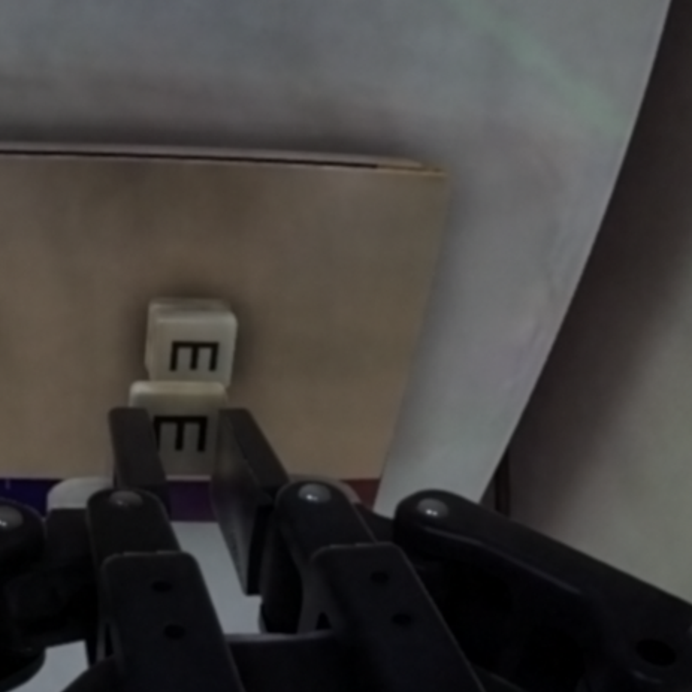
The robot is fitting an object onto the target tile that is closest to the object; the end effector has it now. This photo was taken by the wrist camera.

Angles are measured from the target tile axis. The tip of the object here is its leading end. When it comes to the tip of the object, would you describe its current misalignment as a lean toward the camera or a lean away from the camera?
Away

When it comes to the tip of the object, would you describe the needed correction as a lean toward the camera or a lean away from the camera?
Toward

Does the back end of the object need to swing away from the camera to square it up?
Yes

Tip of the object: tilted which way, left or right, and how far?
5° to the left

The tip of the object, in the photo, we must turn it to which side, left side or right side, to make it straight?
right

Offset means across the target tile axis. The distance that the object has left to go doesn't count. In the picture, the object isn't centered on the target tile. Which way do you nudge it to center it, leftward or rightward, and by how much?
Rightward, 7 mm

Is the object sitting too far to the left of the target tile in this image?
Yes

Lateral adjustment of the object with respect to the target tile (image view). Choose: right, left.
Right
